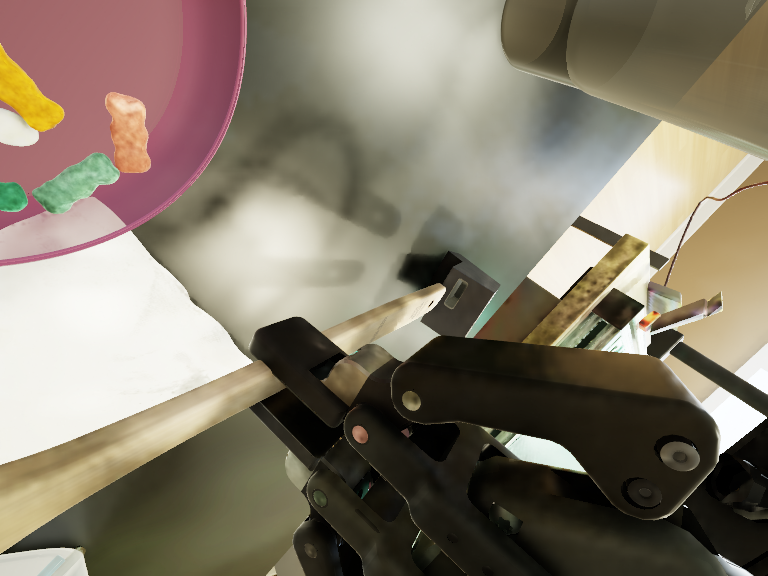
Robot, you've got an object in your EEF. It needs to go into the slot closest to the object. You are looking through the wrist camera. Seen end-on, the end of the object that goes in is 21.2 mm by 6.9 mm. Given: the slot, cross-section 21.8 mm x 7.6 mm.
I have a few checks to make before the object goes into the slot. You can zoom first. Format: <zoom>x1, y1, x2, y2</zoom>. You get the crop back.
<zoom>390, 260, 510, 380</zoom>
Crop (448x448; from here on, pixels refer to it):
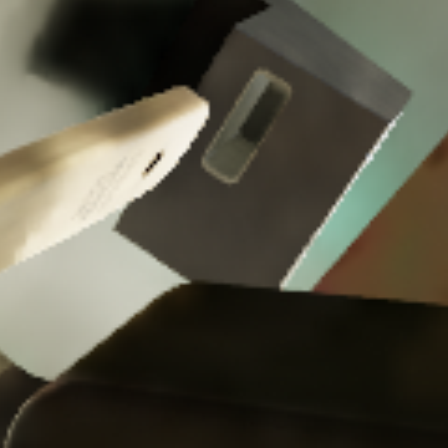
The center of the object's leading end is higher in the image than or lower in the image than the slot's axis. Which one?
Higher
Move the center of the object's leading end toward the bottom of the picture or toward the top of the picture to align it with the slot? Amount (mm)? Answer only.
Down, 2.6 mm
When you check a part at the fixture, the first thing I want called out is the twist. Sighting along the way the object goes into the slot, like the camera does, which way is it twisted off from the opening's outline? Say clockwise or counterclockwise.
clockwise
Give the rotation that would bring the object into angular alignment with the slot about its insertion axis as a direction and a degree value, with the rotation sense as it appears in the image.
anticlockwise 3 deg
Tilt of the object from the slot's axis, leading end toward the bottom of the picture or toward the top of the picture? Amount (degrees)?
Down, 1°
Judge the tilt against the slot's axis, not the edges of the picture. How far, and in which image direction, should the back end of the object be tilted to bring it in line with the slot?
4° to the right
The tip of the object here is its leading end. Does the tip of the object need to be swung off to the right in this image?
No.
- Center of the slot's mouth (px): (246, 127)
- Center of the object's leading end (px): (178, 130)
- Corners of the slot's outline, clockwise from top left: (257, 71), (291, 92), (234, 182), (202, 161)
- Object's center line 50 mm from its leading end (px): (67, 187)
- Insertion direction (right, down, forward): [0.41, -0.17, 0.89]
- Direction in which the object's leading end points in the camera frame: [0.47, -0.16, 0.87]
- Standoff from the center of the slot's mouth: 20.4 mm
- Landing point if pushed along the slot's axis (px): (206, 111)
